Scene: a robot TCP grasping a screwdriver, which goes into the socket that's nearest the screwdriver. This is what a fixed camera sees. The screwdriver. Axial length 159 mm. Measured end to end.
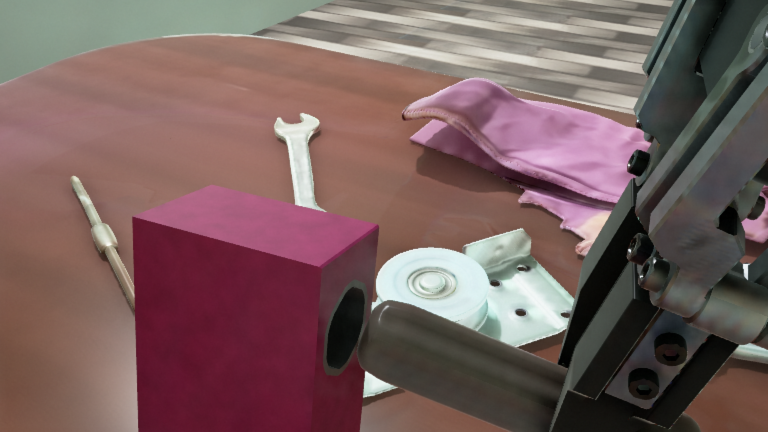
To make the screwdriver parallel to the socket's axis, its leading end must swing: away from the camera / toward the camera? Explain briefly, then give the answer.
If it were straight, the screwdriver would be seen about 71° from end-on
It's seen about 89° from end-on
Its tail end leans 89 - 71 = 18° away from the camera, so its leading end points toward the camera
Answer: Away
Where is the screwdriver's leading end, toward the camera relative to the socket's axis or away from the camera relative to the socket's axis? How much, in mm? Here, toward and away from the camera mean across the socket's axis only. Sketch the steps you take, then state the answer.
Leading end at (364, 329), socket at (346, 328)
Gap along the axis ≈ 6.1 mm
Pushed straight in, it lands at (342, 322)
Its miss has a component of 5.3 px toward the camera
Scale that way ≈ 1.42 px/mm
Offset = 5.3 / 1.42 = 3.7 mm
Answer: 3.7 mm toward
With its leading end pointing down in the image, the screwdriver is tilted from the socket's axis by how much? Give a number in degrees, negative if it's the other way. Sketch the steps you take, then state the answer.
Leading end at (364, 329)
30 mm back along its center line: (478, 375)
If it were straight, that would be at (481, 363)
The difference has a component of 12.1 px down in the image
At about 4.25 px/mm, that's 12.1 / 4.25 = 2.8 mm
Its tail end leans asin(2.8 / 30) = 5° that way, so its leading end points up in the image
Answer: -5
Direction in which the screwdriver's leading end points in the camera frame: [-0.93, -0.37, 0.05]
